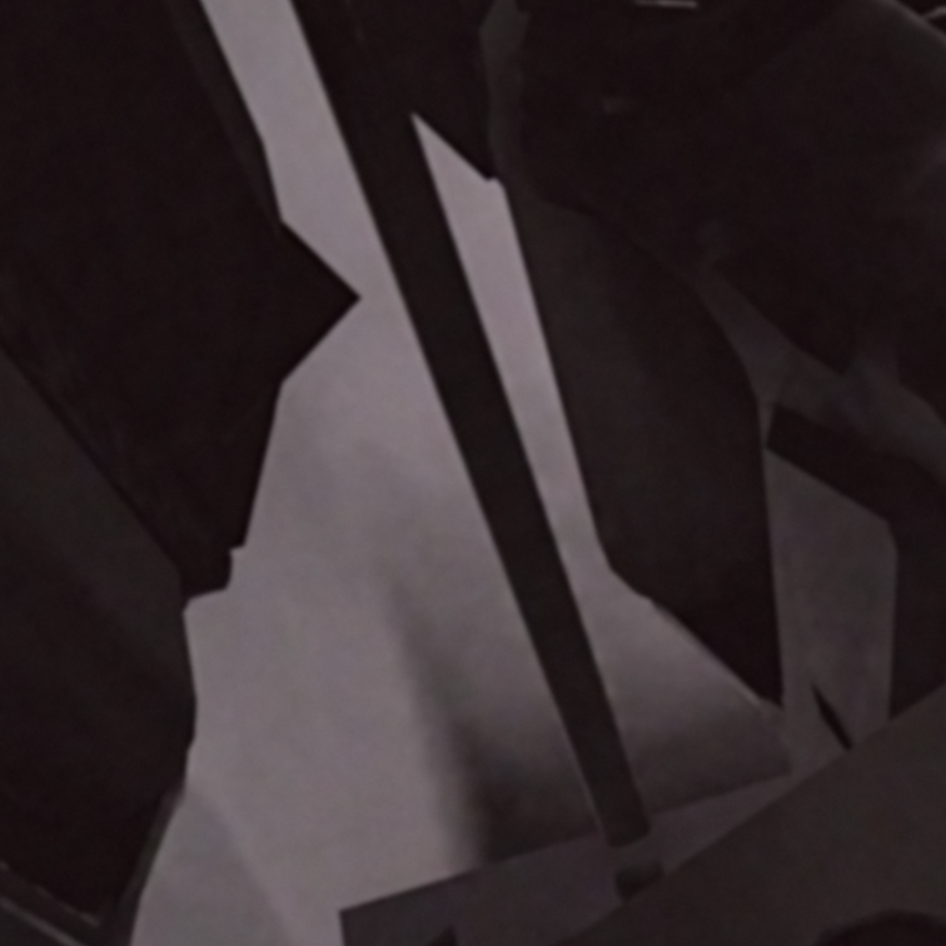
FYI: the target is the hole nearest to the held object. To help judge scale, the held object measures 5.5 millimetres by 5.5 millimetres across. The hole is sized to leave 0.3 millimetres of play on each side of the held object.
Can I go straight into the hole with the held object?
Not yet. Turn the held object 6 degrees clockwise, as seen from its tail end. Then push it straight in.

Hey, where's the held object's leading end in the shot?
[626, 829]

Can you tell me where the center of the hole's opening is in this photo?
[641, 885]

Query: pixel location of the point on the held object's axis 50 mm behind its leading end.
[528, 552]

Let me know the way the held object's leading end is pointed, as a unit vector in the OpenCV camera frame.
[0.19, 0.61, 0.77]

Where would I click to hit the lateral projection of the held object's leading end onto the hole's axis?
[622, 830]

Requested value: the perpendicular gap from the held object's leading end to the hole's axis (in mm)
0 mm
